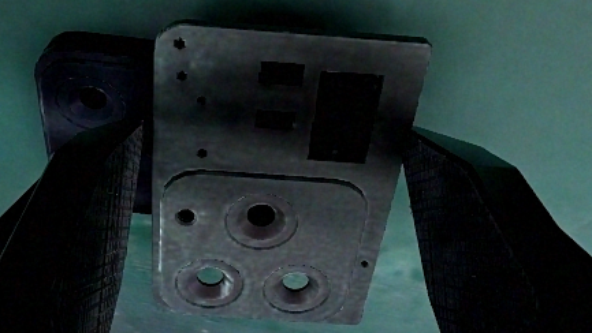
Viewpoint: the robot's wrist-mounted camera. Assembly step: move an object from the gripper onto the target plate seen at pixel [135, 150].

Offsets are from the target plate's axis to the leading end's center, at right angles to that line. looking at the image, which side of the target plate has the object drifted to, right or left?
right
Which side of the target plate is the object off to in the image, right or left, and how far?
Right, 31.4 mm
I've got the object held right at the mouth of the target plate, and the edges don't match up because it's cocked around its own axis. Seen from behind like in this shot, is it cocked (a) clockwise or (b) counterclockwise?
b
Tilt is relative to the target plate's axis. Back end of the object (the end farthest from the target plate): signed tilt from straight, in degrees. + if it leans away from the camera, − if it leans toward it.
-10°
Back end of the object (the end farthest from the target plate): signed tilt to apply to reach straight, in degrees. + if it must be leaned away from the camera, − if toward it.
10°
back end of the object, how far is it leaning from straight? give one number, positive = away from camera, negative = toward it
-10°
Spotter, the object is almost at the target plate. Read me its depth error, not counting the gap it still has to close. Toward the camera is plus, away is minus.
+5.8 mm
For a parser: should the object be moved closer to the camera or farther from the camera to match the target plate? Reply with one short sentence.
It should be moved farther from the camera.
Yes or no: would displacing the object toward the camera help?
No
